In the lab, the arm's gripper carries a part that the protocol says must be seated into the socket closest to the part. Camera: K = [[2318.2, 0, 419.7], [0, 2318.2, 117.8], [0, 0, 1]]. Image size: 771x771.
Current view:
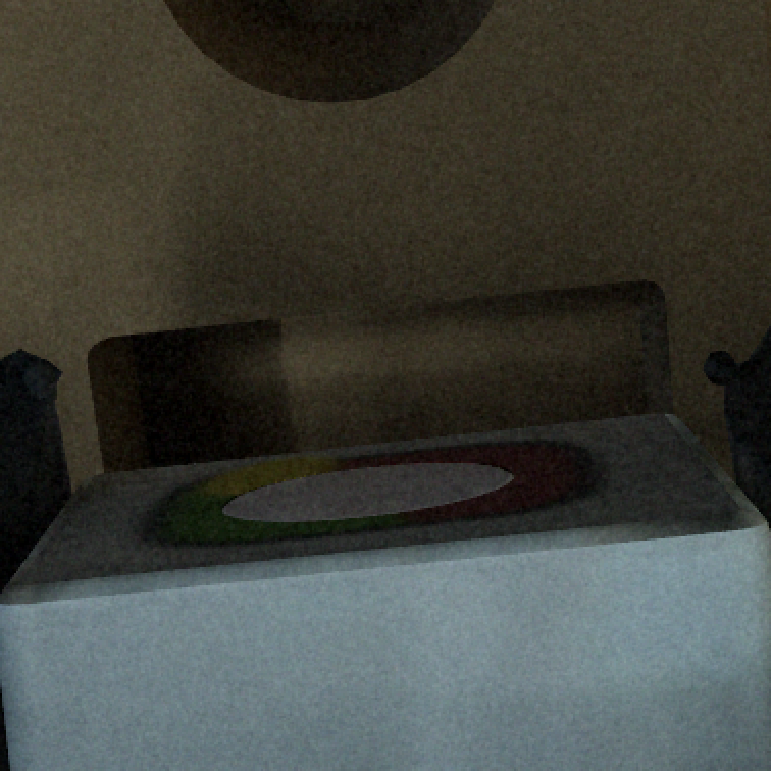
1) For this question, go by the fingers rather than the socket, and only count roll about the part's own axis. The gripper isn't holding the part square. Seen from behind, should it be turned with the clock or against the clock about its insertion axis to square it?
It should be turned with the clock.

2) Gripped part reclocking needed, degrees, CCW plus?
-3°

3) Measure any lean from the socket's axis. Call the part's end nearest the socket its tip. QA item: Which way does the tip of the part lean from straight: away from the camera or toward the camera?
The tip leans 15° away from the camera.
